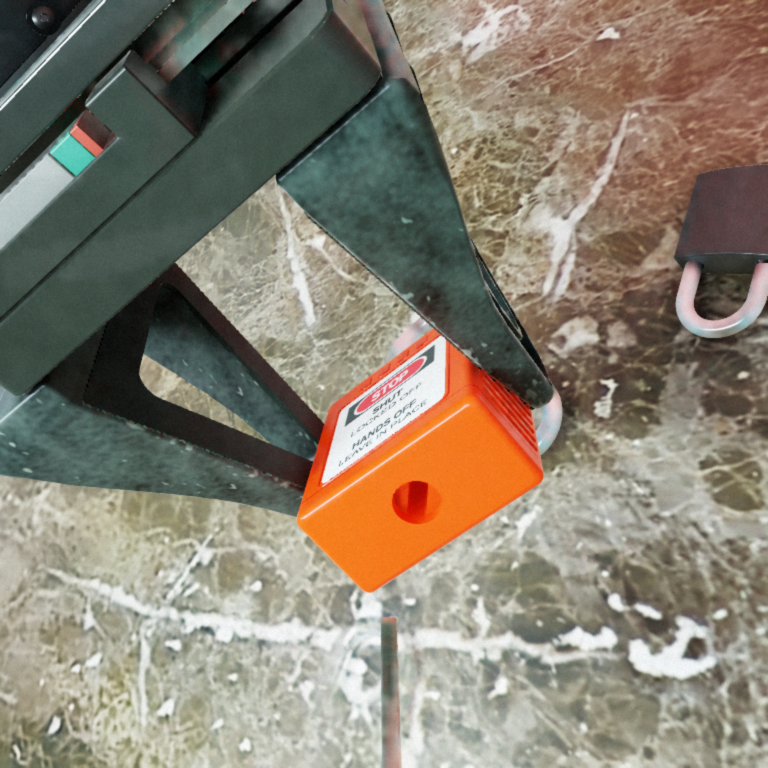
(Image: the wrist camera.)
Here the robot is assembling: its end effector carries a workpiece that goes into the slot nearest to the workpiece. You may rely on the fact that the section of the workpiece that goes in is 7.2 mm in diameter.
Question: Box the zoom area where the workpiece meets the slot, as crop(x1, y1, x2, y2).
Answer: crop(260, 308, 720, 768)
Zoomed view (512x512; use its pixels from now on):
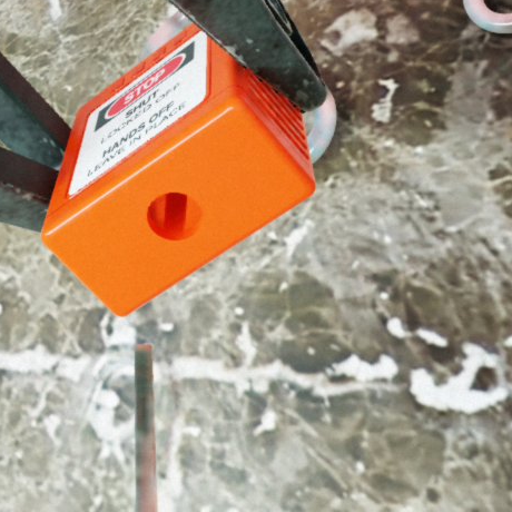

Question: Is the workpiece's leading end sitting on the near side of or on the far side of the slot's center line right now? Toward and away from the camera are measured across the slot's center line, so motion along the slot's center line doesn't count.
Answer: far side

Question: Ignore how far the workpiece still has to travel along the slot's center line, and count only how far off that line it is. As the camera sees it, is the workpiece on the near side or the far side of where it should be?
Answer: the far side

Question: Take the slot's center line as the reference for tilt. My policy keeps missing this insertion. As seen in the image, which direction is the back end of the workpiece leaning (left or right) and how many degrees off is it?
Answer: Right, 4 degrees

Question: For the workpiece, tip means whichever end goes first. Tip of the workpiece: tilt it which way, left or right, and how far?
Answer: 4° to the right
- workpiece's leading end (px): x=143, y=352
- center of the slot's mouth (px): x=174, y=216
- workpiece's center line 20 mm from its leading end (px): x=145, y=479
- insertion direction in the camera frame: [0.07, -0.41, 0.91]
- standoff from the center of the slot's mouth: 28.3 mm
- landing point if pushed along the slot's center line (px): x=155, y=229
